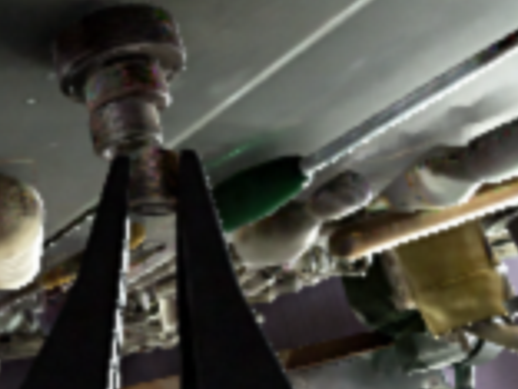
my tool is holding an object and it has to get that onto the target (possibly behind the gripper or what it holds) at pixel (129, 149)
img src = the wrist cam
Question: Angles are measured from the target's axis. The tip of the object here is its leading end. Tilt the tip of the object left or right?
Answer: Left

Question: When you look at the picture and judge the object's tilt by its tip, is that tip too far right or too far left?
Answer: The tip is too far right.

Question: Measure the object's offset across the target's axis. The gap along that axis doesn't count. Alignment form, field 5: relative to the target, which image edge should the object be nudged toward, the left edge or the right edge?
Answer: Left edge

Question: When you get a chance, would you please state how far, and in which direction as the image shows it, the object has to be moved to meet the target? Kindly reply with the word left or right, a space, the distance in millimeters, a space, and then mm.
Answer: left 5.0 mm

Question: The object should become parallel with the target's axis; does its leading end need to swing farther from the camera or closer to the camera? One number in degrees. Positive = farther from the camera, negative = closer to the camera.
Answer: 0.4

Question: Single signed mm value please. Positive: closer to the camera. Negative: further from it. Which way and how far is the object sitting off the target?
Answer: 8.5

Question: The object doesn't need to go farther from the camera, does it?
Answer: Yes, it does.

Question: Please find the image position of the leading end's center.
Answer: (154, 154)

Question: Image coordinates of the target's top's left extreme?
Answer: (95, 157)

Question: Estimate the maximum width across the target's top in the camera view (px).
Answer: 70 px

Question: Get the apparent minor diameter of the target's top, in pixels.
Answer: 24 px

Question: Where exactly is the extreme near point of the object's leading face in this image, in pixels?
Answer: (152, 145)

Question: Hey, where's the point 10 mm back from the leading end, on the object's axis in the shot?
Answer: (154, 200)

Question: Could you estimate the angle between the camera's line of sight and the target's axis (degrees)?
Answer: 70.2°

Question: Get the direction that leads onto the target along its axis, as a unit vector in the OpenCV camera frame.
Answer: [-0.22, -0.92, 0.32]

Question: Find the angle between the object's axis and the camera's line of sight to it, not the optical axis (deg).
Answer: 71.8°

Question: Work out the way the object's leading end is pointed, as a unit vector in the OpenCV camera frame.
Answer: [0.02, -0.95, 0.30]

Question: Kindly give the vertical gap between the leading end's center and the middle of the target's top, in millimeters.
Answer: 5.5 mm

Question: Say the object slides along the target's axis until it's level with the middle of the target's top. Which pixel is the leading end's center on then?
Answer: (148, 131)
